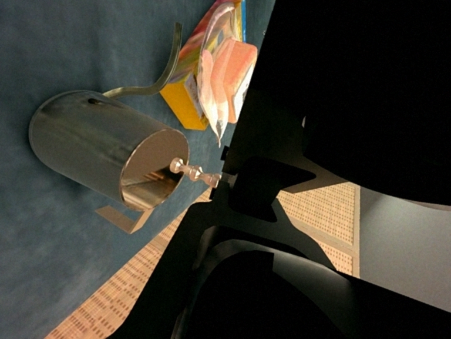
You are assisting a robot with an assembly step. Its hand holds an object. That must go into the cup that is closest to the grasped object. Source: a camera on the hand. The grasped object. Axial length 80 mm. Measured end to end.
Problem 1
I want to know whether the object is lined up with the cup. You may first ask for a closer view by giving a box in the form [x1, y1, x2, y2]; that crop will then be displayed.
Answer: [90, 60, 270, 240]
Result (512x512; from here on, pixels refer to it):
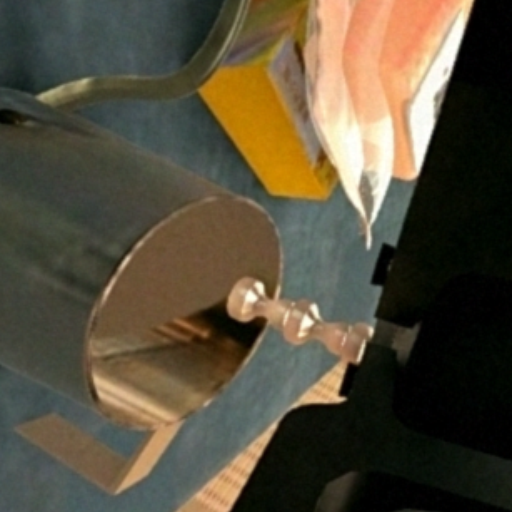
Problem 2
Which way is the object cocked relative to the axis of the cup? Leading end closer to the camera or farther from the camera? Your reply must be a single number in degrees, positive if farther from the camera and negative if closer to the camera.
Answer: -6
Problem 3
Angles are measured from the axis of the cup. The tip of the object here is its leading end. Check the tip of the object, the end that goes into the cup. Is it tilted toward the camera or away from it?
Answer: Toward the camera
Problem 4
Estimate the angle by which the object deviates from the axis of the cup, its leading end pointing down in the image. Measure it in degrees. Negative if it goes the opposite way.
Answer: 3
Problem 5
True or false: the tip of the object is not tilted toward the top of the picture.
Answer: True
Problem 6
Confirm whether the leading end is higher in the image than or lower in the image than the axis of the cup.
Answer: Higher
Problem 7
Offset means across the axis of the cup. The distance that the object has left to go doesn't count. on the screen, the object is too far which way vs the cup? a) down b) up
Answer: b
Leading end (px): (239, 296)
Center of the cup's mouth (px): (207, 316)
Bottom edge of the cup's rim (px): (146, 426)
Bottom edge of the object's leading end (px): (229, 316)
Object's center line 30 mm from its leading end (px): (342, 338)
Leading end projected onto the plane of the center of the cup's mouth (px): (221, 288)
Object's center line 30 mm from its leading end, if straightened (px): (336, 342)
